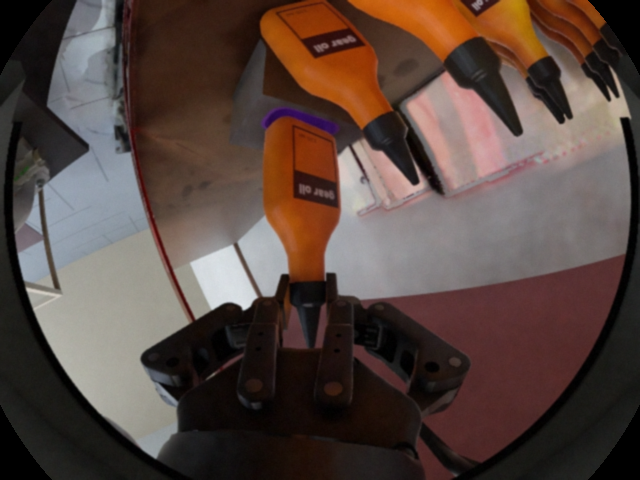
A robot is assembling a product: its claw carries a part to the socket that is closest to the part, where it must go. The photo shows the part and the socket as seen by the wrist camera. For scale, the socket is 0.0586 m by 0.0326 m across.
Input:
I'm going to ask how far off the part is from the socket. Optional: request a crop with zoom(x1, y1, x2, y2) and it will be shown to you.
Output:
zoom(160, 0, 520, 360)
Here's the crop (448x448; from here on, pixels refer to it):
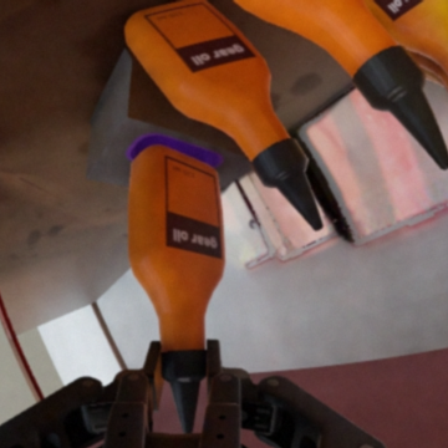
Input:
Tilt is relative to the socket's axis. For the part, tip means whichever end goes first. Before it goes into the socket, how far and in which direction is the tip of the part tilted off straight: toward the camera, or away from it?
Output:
5.5° away from the camera
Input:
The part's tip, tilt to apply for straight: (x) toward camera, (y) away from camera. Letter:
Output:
x
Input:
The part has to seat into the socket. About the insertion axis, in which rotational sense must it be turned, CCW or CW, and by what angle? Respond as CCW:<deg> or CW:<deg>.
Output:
CCW:4.5
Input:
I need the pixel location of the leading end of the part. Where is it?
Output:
[175, 165]
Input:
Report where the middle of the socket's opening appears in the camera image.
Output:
[175, 157]
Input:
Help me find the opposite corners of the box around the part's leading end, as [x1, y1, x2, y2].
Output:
[134, 143, 214, 184]
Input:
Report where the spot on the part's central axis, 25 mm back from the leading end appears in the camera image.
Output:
[176, 198]
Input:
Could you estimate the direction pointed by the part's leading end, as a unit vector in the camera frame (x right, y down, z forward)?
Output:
[-0.06, -0.98, 0.21]
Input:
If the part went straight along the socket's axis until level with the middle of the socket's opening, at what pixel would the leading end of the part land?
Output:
[175, 157]
